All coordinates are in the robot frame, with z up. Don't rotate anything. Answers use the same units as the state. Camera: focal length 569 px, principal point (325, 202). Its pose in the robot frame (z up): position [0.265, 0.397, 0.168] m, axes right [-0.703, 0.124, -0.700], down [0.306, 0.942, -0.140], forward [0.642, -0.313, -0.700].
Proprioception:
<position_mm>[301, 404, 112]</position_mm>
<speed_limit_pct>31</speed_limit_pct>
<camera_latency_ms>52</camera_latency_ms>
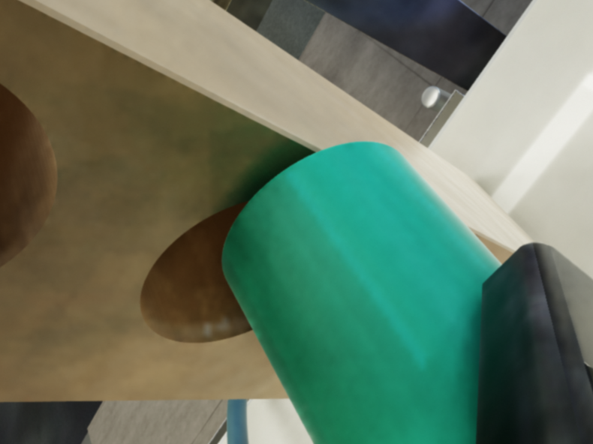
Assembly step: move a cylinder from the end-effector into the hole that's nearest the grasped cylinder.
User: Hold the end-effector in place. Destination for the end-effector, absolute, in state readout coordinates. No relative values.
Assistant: [301, 404, 112]
